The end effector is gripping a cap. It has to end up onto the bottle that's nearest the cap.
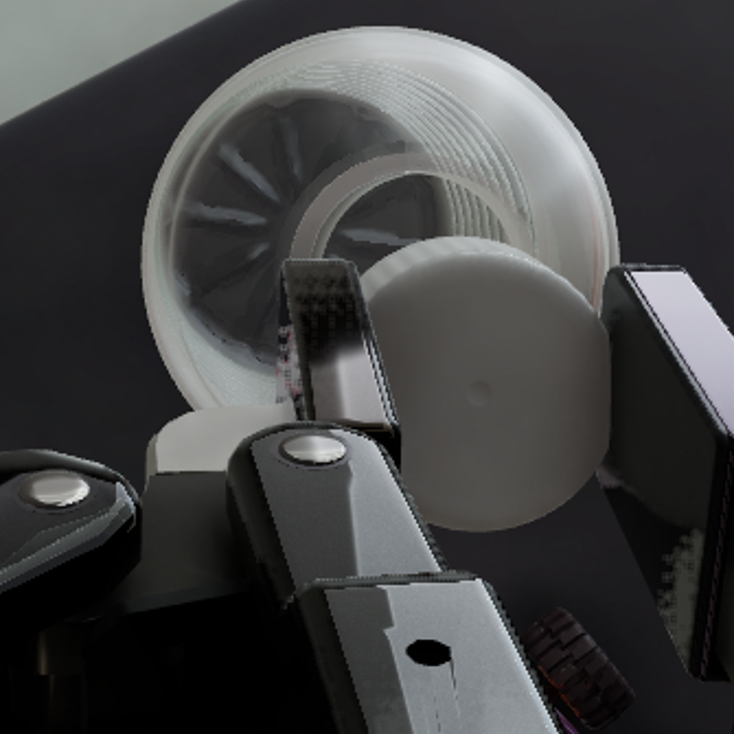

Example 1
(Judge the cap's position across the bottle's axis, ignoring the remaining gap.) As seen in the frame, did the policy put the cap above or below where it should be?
Below
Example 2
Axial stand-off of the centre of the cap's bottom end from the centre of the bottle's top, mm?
Hard to tell from nearly end-on: roughly 10 to 32 mm. A side view would help.
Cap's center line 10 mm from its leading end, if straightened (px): [474, 384]
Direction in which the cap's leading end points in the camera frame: [0.05, -0.06, 1.00]
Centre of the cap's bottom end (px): [457, 371]
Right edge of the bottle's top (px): [538, 276]
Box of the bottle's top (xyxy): [289, 152, 537, 398]
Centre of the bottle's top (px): [413, 275]
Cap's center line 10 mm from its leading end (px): [474, 388]
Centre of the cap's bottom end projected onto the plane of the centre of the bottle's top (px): [421, 345]
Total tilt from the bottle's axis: 2°
